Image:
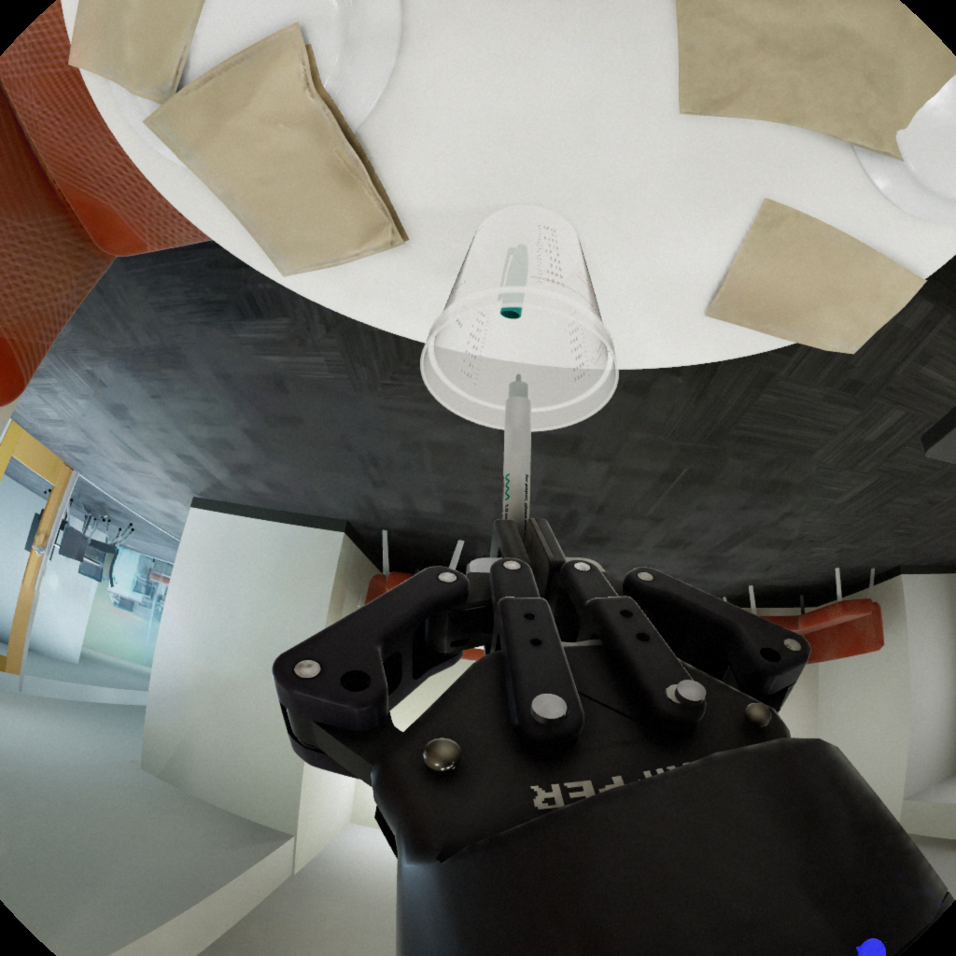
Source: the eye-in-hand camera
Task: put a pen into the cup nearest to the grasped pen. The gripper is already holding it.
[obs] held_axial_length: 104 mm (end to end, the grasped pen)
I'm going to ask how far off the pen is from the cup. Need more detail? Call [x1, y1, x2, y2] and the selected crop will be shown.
[370, 150, 720, 500]
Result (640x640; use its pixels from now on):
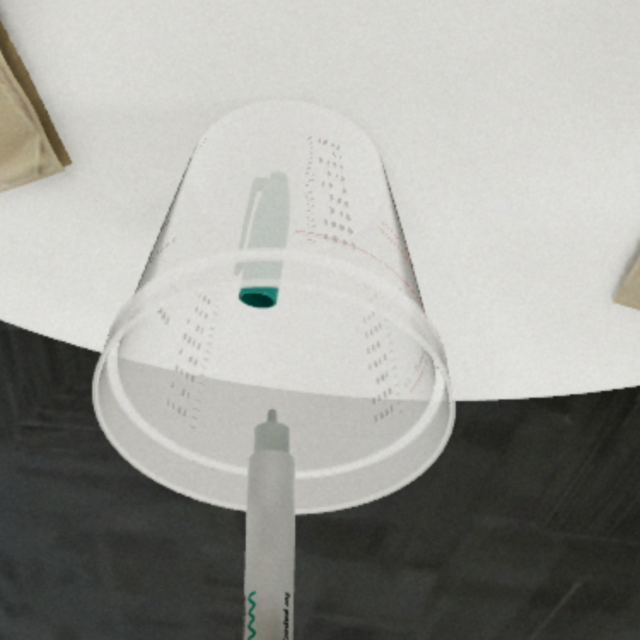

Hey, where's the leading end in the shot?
(272, 409)

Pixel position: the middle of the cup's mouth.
(272, 418)

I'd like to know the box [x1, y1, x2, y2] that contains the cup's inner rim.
[98, 287, 449, 511]

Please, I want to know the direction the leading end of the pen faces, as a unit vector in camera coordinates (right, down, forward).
[0.05, -0.94, 0.33]

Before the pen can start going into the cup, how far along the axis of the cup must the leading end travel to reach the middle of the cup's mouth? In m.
0.0004 m

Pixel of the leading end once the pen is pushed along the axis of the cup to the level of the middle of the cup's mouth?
(272, 408)

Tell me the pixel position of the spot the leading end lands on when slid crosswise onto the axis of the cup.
(272, 419)

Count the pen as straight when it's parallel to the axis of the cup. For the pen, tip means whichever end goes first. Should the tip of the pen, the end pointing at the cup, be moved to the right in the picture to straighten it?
Yes

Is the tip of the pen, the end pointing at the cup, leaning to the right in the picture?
No

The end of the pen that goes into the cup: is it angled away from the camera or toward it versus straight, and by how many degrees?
Toward the camera, 6°

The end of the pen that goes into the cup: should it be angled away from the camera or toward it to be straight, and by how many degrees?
Away from the camera, 6°

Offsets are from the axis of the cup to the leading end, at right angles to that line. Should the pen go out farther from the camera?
Yes

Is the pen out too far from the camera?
No

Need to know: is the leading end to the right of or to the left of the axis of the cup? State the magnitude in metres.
left, 0.0003 m

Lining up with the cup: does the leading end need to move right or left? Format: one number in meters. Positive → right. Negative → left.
+0.0003
